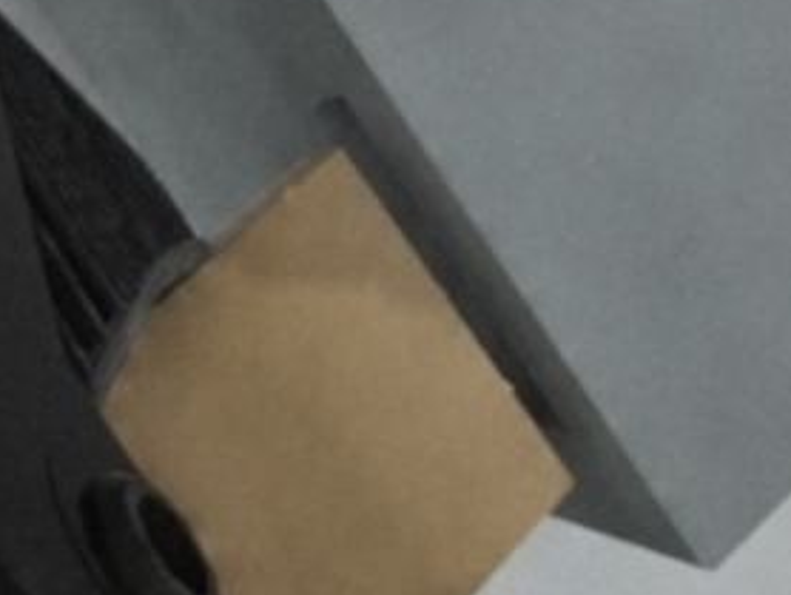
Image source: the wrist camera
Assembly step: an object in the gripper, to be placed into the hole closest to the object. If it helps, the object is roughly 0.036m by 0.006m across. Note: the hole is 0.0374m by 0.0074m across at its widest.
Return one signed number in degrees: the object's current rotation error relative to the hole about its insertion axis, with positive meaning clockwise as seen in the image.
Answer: 1.6
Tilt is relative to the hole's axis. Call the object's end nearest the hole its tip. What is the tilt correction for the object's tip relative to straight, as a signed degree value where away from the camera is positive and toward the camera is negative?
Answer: -6.6°
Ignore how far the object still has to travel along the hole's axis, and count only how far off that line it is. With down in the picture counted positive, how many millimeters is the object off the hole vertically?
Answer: 4 mm
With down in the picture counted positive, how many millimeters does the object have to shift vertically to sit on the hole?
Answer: -4 mm
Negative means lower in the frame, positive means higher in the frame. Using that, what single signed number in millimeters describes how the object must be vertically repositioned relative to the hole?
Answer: +4 mm
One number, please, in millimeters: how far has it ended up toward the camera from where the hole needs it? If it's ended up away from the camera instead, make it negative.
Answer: +7 mm
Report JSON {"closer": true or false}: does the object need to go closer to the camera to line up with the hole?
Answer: {"closer": false}
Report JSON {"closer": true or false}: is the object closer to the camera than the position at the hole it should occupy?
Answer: {"closer": true}
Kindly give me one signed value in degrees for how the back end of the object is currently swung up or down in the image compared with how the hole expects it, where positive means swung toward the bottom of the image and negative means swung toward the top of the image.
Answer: +3.7°
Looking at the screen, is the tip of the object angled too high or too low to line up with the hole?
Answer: Too high
